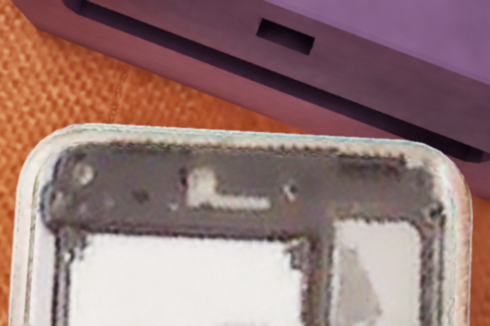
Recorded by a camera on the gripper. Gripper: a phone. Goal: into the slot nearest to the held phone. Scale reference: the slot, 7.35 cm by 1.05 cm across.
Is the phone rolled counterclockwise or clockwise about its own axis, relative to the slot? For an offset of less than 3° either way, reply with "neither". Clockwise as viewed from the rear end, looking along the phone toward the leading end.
neither
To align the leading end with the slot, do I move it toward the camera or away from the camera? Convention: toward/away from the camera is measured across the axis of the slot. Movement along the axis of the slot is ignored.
toward
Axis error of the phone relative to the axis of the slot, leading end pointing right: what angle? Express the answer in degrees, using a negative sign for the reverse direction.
-18.3
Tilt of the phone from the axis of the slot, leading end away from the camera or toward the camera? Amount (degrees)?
toward, 2.9°
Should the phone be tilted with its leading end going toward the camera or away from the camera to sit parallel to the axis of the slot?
away
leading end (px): (248, 133)
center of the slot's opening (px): (271, 79)
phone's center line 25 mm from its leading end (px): (240, 287)
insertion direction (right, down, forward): [0.36, -0.93, 0.10]
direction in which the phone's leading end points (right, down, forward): [0.05, -1.00, 0.05]
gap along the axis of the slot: 9.2 mm
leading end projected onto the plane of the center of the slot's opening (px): (268, 81)
